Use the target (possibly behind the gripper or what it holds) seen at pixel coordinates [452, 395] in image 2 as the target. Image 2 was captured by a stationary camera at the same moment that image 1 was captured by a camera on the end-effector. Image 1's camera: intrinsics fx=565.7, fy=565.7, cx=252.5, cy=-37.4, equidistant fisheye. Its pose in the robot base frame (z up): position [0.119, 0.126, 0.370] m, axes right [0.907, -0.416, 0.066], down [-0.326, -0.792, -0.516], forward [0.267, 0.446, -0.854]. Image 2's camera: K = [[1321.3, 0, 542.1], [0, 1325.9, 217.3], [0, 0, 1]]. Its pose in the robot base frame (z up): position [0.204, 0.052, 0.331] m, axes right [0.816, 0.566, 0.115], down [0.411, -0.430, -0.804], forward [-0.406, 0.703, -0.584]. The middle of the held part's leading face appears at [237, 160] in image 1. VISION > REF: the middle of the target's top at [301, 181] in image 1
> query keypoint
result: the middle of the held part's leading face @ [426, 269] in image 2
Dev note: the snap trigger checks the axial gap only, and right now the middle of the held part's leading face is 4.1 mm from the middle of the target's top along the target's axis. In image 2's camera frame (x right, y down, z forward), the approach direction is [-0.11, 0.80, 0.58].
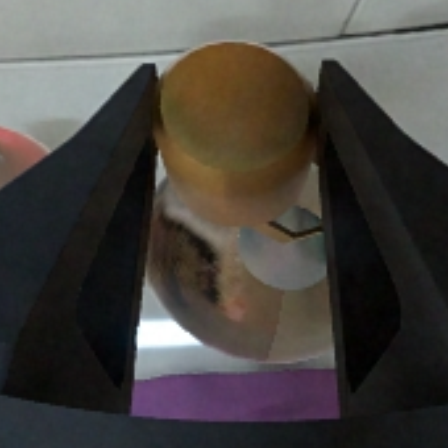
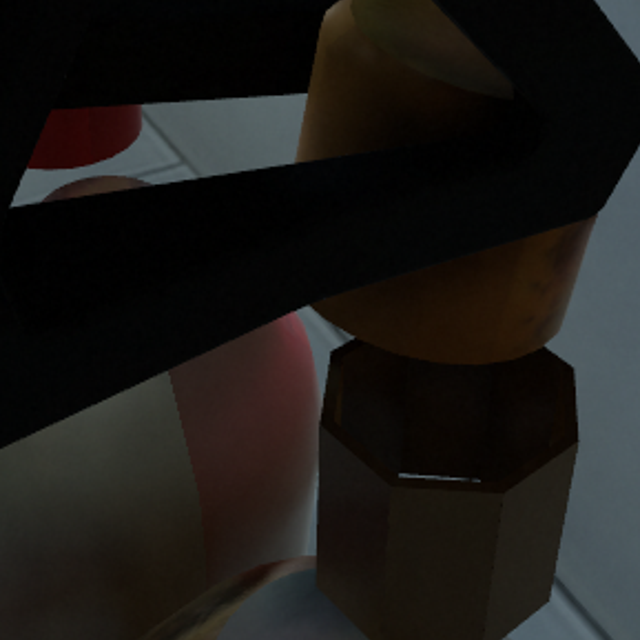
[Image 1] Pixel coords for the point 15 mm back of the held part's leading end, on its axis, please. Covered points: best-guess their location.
[240, 133]

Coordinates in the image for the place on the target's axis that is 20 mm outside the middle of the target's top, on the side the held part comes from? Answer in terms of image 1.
[315, 166]

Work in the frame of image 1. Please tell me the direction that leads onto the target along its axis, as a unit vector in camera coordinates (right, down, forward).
[-0.07, 0.52, 0.85]

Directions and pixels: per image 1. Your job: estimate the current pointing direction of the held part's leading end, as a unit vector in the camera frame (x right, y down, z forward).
[-0.06, 0.67, 0.74]

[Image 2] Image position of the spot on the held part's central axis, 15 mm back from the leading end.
[459, 155]

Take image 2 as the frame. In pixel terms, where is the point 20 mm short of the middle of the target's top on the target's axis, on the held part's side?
[467, 244]

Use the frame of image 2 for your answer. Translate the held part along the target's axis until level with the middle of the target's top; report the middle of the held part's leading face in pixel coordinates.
[424, 297]

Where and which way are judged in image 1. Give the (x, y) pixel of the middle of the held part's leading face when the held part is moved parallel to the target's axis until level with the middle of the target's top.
[236, 163]

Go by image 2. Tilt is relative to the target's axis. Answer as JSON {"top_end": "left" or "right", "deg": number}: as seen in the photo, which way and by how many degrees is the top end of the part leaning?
{"top_end": "right", "deg": 10}

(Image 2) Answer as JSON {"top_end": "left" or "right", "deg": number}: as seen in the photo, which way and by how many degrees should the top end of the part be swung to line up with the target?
{"top_end": "left", "deg": 10}

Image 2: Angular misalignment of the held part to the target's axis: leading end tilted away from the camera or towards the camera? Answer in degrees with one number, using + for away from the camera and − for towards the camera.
-6

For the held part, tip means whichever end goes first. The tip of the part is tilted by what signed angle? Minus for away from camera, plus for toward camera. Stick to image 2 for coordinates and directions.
+6°

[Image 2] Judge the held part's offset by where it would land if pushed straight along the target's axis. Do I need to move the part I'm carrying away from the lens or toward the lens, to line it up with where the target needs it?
I need to move it toward the lens.

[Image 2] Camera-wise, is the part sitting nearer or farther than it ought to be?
farther

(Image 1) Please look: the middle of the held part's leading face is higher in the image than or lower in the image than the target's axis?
higher

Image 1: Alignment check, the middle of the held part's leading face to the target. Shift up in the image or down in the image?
down
